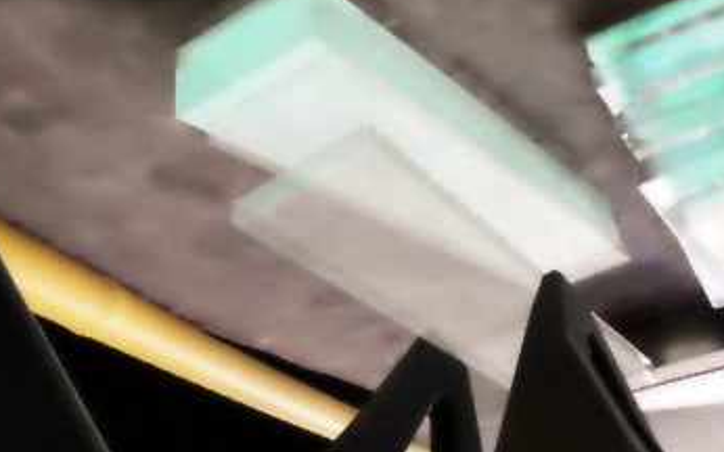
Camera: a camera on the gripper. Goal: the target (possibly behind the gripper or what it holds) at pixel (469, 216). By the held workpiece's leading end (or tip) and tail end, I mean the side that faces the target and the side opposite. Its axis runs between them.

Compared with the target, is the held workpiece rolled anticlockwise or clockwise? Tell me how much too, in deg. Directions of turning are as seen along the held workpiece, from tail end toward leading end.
1° clockwise
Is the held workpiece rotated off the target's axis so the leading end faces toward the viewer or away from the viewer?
Away
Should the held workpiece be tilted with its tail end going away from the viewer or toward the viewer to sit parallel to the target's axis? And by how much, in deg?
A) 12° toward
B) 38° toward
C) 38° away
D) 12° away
D
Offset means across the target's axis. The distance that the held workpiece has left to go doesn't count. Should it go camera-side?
Yes.
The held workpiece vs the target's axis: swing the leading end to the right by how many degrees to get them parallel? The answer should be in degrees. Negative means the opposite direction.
0
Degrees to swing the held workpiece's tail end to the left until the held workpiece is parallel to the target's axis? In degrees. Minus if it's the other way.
0
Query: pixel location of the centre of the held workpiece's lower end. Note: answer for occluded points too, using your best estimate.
[485, 298]
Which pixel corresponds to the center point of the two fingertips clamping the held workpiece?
[503, 319]
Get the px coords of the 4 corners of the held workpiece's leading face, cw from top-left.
[231, 201], [367, 121], [653, 362], [555, 403]
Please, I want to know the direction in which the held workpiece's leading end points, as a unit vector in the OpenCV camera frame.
[-0.15, -0.72, 0.68]
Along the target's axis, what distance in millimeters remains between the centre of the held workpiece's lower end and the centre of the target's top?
15.5 mm
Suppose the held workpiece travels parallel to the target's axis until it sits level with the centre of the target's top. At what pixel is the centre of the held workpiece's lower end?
[472, 232]
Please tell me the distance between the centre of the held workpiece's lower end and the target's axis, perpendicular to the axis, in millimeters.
8.8
